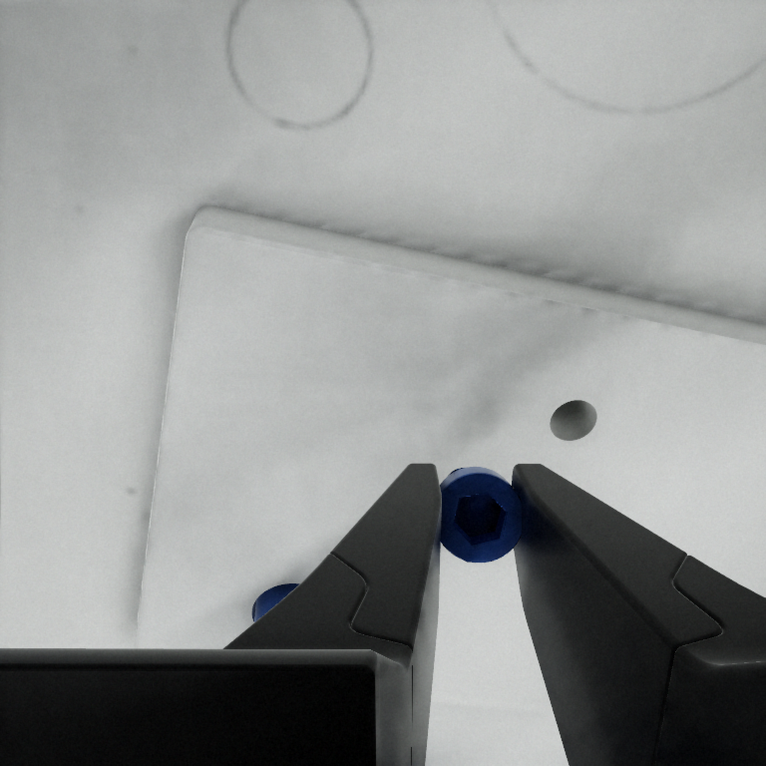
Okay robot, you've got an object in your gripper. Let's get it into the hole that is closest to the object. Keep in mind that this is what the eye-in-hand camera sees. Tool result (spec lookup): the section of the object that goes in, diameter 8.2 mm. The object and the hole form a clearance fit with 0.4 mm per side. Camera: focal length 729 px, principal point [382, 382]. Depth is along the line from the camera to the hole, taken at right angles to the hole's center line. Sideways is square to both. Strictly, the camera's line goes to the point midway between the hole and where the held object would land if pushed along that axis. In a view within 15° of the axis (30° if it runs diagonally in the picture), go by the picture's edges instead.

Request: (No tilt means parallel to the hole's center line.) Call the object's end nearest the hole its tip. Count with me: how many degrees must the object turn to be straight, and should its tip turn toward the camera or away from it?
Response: 30 degrees, toward the camera.
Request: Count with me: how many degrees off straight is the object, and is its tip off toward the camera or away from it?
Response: 30 degrees, away from the camera.
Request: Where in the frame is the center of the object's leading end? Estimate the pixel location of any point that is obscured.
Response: [465, 489]
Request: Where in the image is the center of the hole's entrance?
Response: [573, 421]
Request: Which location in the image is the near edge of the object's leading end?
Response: [454, 469]
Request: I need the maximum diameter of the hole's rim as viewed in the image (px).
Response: 48 px
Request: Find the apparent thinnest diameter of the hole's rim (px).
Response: 38 px
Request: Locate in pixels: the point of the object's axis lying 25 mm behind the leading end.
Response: [476, 513]
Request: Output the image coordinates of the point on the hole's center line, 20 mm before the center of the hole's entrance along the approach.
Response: [611, 484]
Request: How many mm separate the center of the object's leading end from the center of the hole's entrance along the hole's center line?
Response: 11.9 mm
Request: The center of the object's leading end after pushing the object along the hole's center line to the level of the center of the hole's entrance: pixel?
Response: [453, 451]
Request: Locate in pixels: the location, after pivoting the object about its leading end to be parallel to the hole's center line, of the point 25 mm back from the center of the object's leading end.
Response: [496, 592]
